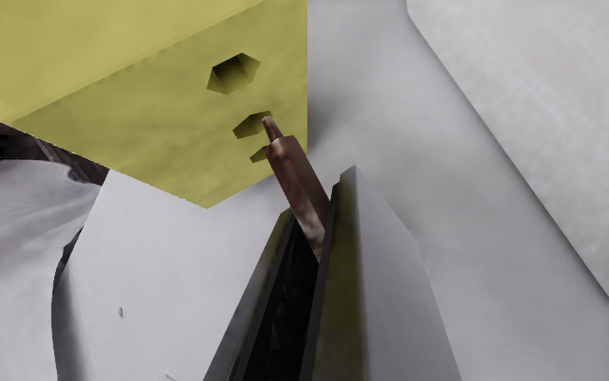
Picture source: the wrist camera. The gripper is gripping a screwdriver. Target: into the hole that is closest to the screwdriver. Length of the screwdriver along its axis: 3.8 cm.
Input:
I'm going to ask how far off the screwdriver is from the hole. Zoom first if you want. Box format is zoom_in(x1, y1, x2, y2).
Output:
zoom_in(190, 40, 380, 230)
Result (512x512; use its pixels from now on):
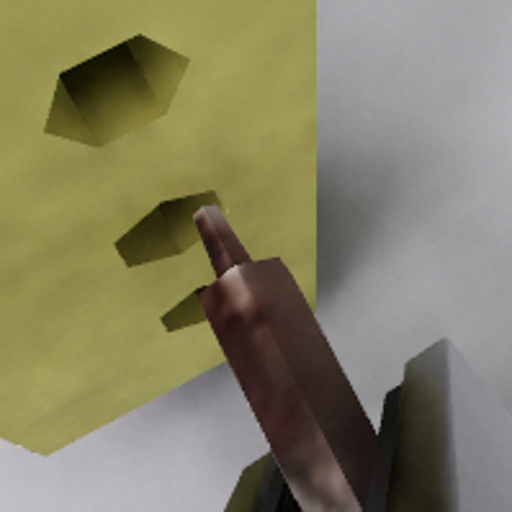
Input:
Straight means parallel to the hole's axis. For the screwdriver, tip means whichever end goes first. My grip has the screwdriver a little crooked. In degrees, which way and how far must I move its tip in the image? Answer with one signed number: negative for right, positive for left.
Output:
2.4°
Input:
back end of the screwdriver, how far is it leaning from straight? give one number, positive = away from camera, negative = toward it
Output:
-4.9°
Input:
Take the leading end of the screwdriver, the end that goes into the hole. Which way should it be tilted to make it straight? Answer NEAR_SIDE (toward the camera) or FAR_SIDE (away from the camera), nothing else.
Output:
NEAR_SIDE
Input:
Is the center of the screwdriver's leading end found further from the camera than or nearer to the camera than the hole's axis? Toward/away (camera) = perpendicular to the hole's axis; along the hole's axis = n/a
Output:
nearer
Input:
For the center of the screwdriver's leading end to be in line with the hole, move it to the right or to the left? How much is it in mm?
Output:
3.0 mm left
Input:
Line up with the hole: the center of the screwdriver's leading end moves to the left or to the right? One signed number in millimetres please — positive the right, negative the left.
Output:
-3.0
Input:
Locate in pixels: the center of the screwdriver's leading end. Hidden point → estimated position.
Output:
[205, 213]
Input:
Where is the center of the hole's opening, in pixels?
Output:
[173, 229]
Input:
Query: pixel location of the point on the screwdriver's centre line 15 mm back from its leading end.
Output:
[286, 372]
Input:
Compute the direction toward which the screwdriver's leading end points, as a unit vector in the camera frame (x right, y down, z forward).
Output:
[-0.44, -0.86, 0.25]
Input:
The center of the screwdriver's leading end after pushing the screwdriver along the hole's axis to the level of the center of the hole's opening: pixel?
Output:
[194, 194]
